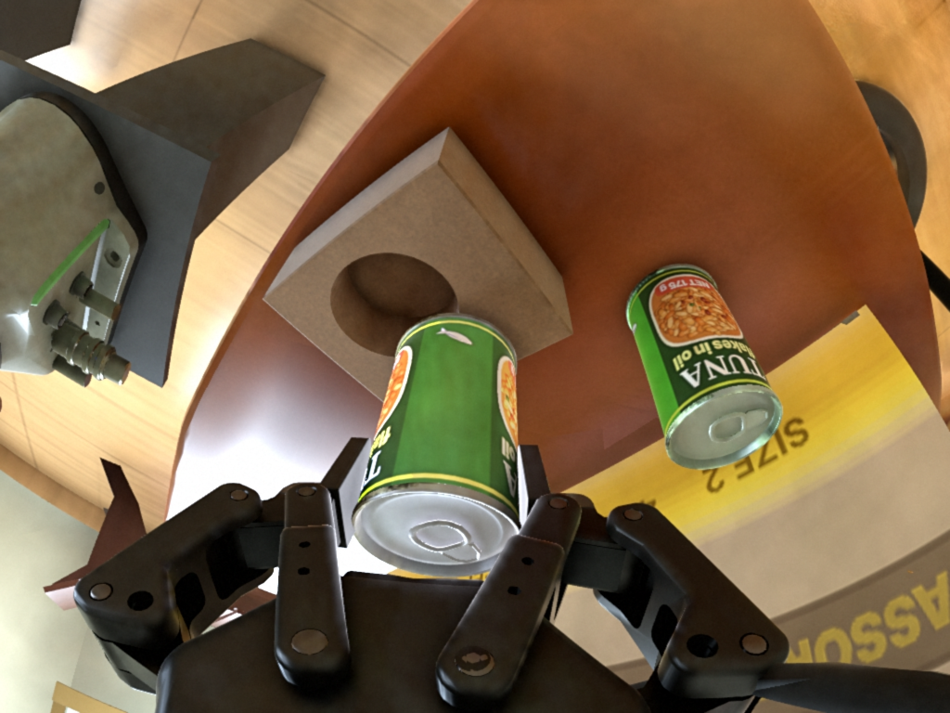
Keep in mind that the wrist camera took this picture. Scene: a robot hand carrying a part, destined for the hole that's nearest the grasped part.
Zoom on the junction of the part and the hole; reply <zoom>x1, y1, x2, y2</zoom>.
<zoom>250, 170, 730, 650</zoom>
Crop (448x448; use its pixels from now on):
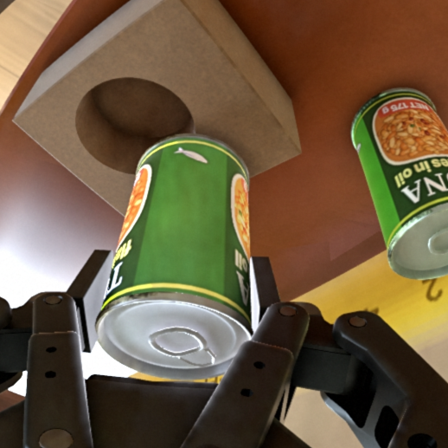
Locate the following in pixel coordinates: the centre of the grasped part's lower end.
(192, 180)
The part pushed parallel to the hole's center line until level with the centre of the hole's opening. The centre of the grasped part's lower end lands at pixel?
(192, 175)
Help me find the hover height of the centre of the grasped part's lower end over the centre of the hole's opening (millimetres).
4.0 mm
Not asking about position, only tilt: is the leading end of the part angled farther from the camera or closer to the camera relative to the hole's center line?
farther
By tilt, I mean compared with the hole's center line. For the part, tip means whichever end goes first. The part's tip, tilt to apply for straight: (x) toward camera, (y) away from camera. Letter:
x
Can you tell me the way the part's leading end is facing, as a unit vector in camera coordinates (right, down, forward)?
[0.04, -0.61, 0.79]
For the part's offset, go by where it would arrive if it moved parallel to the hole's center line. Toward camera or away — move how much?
20.9 mm toward the camera.
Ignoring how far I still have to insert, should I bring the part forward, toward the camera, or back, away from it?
I should bring it forward.
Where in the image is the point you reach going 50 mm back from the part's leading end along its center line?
(183, 261)
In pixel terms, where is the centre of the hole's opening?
(134, 130)
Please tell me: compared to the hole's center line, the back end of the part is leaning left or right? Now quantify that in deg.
left, 2°
